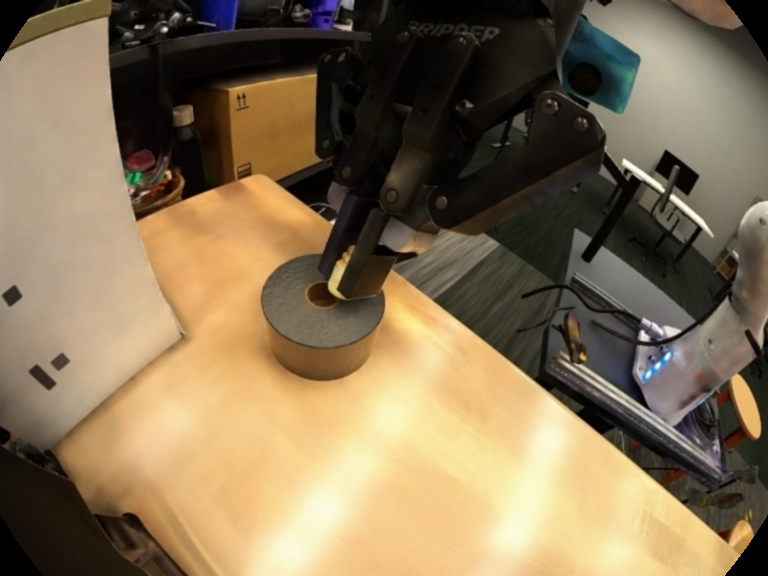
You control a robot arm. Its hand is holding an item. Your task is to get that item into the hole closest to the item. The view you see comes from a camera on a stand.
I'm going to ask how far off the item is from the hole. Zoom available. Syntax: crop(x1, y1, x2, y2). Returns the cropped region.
crop(300, 260, 410, 370)
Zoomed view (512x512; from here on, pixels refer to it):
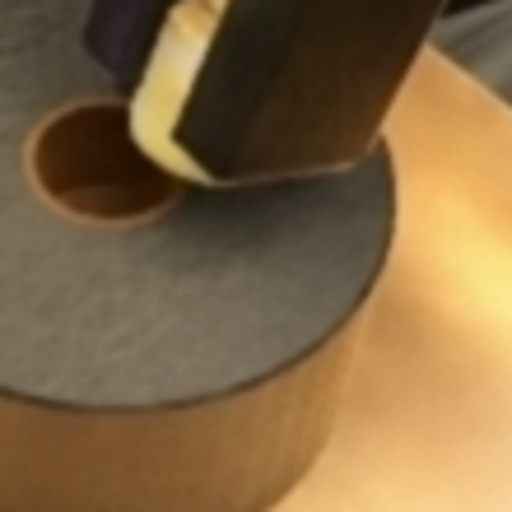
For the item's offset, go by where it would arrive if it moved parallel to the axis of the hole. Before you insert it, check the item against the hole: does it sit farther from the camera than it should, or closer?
Closer
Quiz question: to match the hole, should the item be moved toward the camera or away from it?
Away from it
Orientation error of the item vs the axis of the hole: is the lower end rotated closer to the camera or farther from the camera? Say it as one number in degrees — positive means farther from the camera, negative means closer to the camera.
-18.4
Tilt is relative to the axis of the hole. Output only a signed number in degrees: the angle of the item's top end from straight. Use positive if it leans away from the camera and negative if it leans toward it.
18.4
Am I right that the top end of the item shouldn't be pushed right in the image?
Yes
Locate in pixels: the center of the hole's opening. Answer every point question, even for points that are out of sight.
[109, 159]
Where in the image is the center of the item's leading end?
[195, 147]
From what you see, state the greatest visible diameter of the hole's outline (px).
151 px
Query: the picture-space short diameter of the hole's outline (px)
113 px
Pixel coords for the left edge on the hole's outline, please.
[34, 151]
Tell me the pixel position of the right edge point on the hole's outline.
[185, 166]
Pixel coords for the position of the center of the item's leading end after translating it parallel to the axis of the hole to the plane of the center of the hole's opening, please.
[190, 181]
